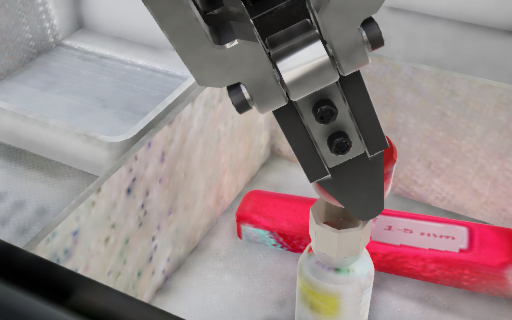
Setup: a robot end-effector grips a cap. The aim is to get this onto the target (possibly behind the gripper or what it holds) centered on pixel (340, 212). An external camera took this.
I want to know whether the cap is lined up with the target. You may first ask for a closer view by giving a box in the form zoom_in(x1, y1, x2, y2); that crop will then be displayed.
zoom_in(240, 130, 390, 280)
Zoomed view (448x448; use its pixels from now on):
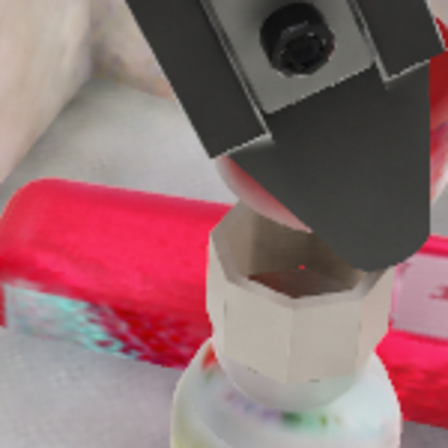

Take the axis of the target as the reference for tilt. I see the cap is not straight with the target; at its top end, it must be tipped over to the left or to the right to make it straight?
It must be tipped to the left.

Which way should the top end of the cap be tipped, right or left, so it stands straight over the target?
It should be tipped left.

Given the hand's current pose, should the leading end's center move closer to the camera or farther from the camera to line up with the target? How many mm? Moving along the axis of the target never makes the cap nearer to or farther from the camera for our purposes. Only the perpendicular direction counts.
Closer, 5.5 mm

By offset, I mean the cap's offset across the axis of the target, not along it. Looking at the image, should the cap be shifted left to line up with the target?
Yes

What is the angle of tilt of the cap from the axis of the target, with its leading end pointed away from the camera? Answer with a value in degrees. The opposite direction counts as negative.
4

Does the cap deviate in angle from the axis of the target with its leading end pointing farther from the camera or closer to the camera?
Farther
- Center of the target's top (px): (301, 245)
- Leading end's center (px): (329, 152)
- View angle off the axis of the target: 47°
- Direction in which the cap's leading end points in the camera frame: [0.00, 0.74, 0.68]
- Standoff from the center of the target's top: 7.2 mm
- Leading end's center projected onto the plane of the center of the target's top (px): (324, 209)
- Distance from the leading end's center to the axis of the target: 5.8 mm
